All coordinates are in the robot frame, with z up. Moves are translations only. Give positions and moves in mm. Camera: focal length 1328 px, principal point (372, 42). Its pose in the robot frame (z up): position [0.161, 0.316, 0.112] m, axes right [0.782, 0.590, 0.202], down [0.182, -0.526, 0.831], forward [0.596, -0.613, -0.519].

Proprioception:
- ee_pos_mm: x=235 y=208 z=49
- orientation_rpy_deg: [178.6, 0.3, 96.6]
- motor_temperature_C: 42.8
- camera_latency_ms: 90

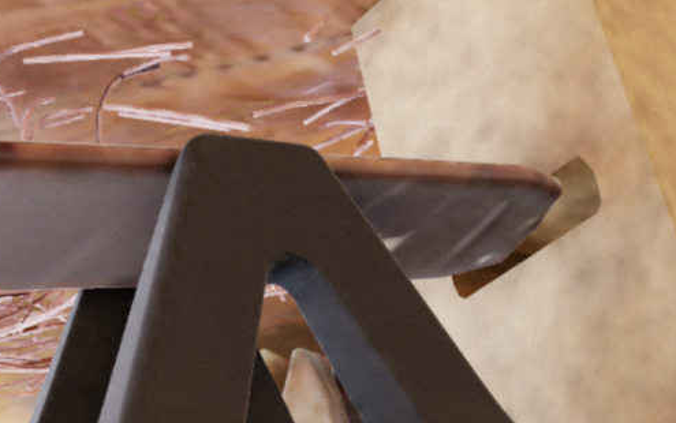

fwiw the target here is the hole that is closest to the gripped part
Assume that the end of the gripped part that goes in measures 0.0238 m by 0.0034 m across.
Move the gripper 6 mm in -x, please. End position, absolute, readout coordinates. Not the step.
x=229 y=208 z=49
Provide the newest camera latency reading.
90 ms
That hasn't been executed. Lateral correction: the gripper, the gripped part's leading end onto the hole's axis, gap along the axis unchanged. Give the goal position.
x=235 y=205 z=48
